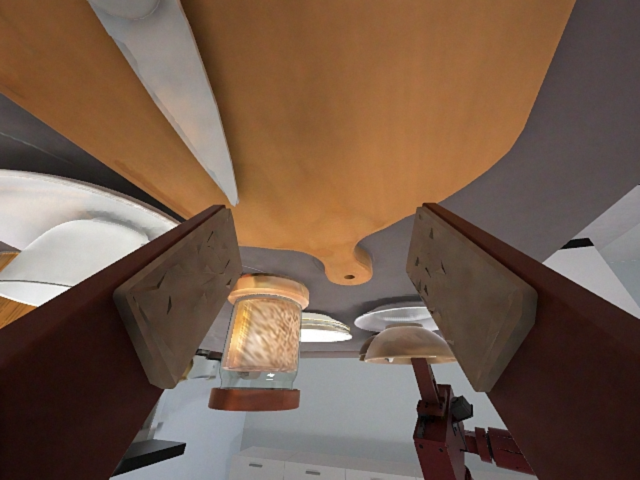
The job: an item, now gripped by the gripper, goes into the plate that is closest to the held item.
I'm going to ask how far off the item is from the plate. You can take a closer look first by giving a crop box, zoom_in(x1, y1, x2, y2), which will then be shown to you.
zoom_in(260, 220, 520, 480)
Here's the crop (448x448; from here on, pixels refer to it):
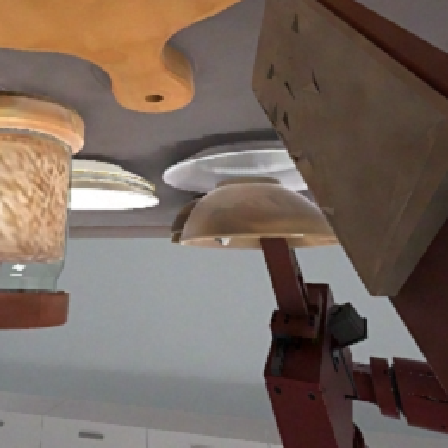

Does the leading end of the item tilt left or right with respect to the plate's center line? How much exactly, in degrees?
0°

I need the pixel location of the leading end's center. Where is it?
(247, 184)

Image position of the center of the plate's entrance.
(255, 176)

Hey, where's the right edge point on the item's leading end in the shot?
(281, 182)

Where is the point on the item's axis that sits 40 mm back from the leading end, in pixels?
(255, 232)

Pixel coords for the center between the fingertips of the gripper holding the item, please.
(273, 235)

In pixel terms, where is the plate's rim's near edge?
(252, 153)

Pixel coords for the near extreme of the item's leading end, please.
(245, 177)

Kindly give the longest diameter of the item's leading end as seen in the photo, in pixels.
67 px

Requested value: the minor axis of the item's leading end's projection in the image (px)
13 px

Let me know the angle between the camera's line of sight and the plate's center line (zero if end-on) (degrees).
78°

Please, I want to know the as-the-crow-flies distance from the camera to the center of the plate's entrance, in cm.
42.1 cm

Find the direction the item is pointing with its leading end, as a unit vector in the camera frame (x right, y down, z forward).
[0.02, -0.84, 0.54]

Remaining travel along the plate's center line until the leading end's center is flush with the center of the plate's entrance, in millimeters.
8.5 mm

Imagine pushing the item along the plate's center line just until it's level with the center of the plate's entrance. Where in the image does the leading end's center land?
(245, 174)

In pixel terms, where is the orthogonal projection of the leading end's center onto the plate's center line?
(257, 186)
